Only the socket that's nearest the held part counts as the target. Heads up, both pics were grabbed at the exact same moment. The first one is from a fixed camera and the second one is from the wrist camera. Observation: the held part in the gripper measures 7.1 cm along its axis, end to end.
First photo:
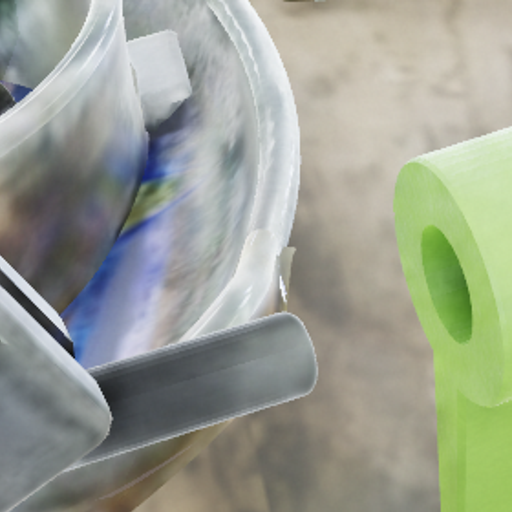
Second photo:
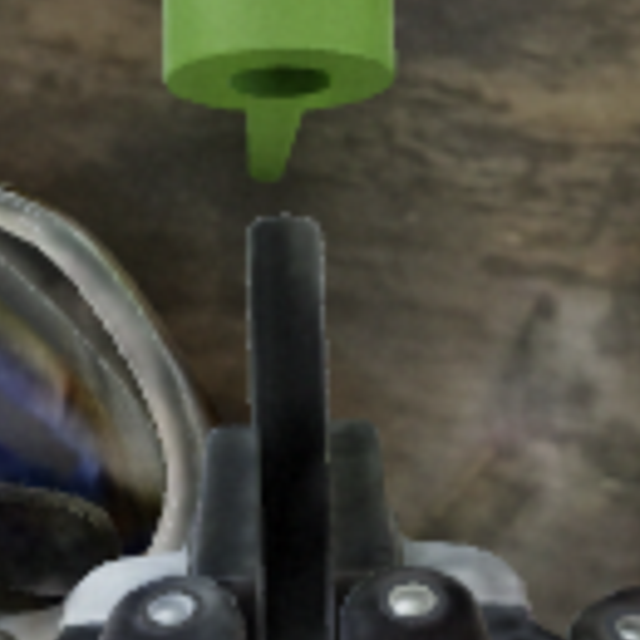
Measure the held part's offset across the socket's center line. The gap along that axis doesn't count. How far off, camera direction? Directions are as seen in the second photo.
2.7 mm too far from the camera.
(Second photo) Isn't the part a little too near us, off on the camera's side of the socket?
No
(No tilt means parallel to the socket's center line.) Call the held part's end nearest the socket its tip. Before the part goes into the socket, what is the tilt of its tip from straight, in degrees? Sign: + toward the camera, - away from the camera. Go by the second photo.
-2°
